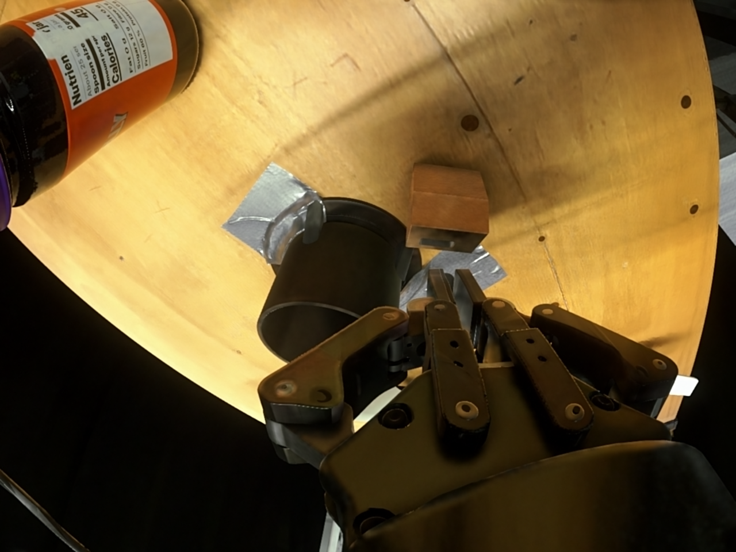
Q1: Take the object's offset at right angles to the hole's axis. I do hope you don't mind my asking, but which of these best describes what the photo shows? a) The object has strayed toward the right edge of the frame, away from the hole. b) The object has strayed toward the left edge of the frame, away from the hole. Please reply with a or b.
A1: a
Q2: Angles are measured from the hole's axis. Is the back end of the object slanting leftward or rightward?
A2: It slants rightward.
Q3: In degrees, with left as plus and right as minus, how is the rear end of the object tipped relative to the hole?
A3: -5.3°
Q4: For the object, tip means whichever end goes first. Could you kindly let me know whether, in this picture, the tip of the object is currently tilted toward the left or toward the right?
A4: The tip is tilted toward the left.
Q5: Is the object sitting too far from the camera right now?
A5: Yes
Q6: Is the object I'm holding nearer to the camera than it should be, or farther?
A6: It's farther than it should be.
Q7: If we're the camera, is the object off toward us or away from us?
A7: away from us
